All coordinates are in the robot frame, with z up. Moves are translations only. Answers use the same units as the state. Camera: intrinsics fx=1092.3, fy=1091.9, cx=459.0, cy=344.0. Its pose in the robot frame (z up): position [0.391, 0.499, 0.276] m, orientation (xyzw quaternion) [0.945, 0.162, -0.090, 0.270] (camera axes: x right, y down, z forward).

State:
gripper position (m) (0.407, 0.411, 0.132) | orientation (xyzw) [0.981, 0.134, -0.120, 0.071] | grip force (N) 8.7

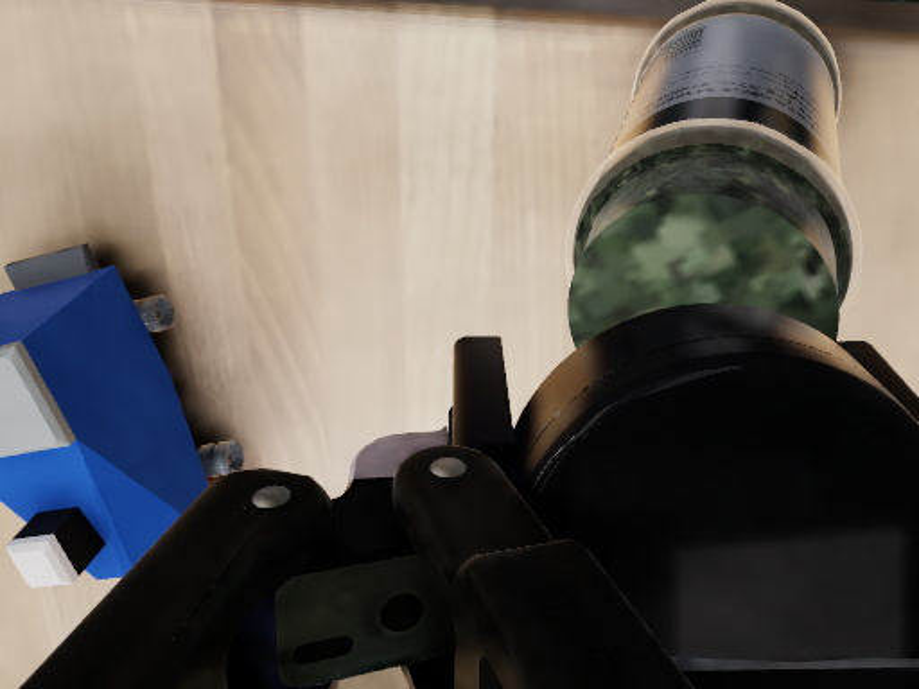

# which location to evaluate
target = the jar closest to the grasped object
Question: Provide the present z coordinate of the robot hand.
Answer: 0.132
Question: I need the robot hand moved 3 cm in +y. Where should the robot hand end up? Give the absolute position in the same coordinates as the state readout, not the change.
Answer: (0.407, 0.441, 0.132)
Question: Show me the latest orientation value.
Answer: [0.981, 0.134, -0.120, 0.071]
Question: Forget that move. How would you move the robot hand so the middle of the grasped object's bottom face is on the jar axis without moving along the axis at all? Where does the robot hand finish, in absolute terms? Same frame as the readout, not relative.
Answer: (0.403, 0.413, 0.132)
